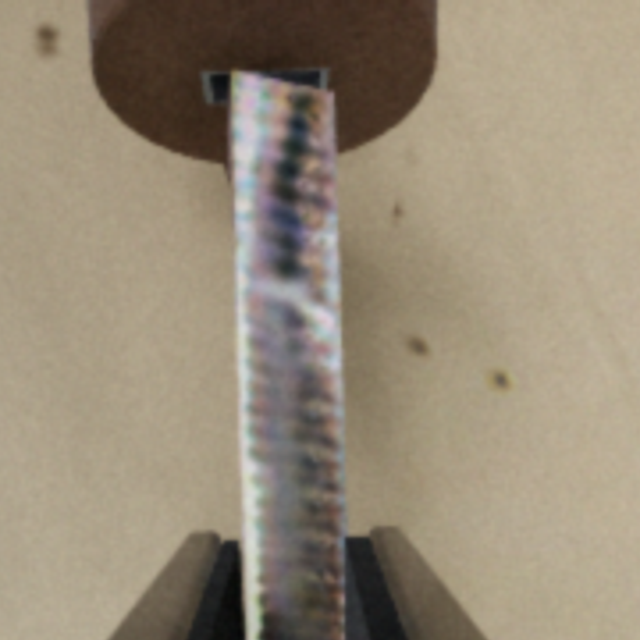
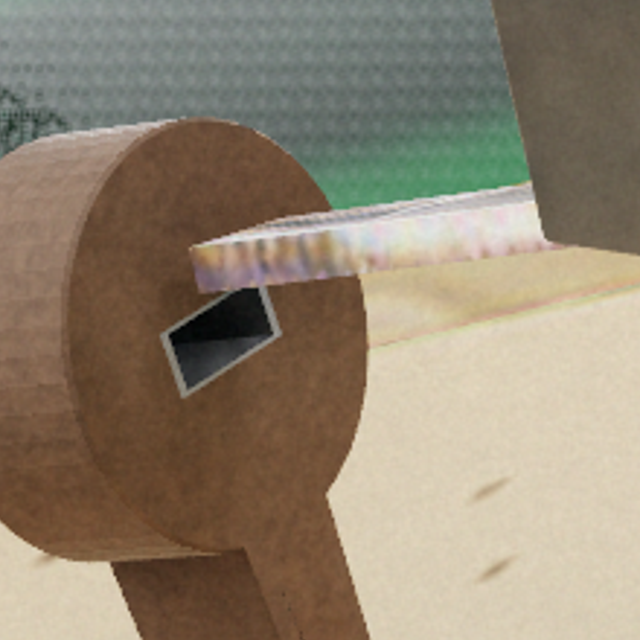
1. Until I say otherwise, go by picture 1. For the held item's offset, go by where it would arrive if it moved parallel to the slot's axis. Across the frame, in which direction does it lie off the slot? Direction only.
right
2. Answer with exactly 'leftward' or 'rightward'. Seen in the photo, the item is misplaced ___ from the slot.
rightward
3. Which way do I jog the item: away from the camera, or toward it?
away
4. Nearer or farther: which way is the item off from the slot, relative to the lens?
Nearer
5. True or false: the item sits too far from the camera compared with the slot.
False
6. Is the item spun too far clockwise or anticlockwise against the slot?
clockwise
